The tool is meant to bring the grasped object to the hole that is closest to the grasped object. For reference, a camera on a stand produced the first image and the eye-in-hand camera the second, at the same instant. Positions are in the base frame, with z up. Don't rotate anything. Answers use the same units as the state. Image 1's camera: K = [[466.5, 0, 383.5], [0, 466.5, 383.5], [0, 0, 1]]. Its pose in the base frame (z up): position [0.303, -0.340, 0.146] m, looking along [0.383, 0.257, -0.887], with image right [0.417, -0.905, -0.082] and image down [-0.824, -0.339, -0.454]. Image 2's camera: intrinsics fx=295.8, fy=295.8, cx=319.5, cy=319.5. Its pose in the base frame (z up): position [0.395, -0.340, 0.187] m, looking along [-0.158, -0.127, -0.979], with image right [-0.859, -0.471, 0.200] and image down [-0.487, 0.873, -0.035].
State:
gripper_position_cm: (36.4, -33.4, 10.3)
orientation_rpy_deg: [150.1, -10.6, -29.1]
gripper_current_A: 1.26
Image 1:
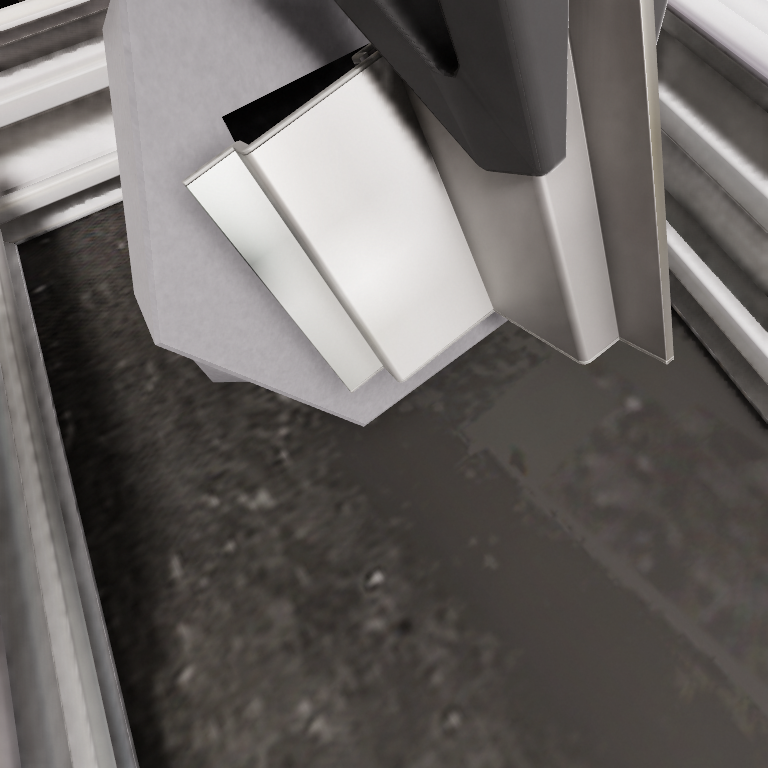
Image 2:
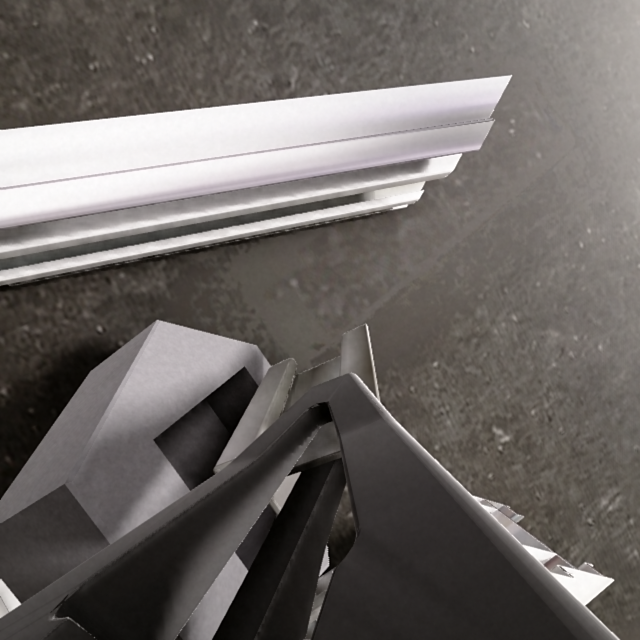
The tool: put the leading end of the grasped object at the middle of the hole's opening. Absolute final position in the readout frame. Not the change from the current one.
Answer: (37.6, -33.1, 10.0)
